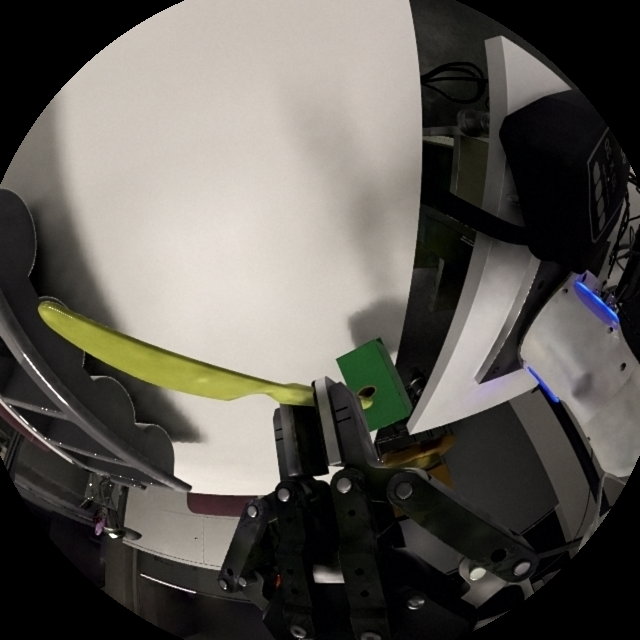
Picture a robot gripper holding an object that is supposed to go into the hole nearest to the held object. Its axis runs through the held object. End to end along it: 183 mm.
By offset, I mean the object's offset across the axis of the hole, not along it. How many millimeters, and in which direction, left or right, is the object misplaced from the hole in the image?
5 mm, right

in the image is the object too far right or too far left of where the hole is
too far right

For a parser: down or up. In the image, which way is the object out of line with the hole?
down

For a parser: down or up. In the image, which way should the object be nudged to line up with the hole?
up

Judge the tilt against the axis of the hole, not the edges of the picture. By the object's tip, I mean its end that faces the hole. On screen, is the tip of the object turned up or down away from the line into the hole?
down

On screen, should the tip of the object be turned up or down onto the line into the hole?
up

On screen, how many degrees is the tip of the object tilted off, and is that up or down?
9°, down

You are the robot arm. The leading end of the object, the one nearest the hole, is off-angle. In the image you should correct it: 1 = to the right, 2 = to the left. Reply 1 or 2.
2
